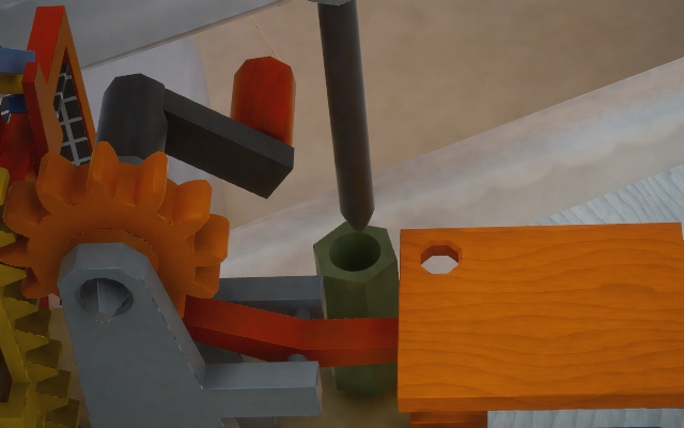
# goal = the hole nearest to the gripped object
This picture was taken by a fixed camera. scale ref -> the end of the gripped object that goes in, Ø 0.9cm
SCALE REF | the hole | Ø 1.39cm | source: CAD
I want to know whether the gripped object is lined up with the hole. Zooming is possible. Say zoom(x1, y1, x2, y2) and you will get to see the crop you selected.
zoom(270, 100, 510, 340)
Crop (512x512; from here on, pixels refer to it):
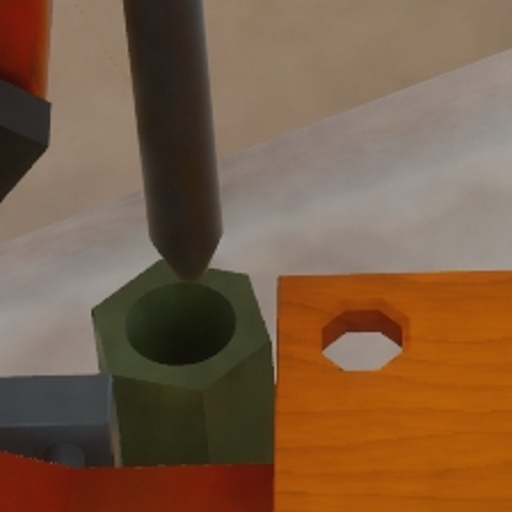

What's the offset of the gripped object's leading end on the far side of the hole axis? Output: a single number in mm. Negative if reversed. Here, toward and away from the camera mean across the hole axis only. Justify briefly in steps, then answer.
Leading end at [189, 269], hole at [180, 323]
Gap along the axis ≈ 14.2 mm
Pushed straight in, it lands at [197, 347]
Its miss has a component of 25.6 px towards the camera
Scale that way ≈ 5.98 px/mm
Offset = 25.6 / 5.98 = 4.3 mm
So: -4.3
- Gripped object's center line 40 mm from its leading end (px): [165, 29]
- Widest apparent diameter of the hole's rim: 112 px
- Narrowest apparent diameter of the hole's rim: 82 px
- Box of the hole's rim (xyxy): [124, 282, 236, 365]
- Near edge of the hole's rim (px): [184, 365]
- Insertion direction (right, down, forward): [0.08, 0.68, 0.73]
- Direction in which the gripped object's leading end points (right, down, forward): [0.07, 0.69, 0.72]
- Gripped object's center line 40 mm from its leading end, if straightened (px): [165, 29]
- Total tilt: 0°
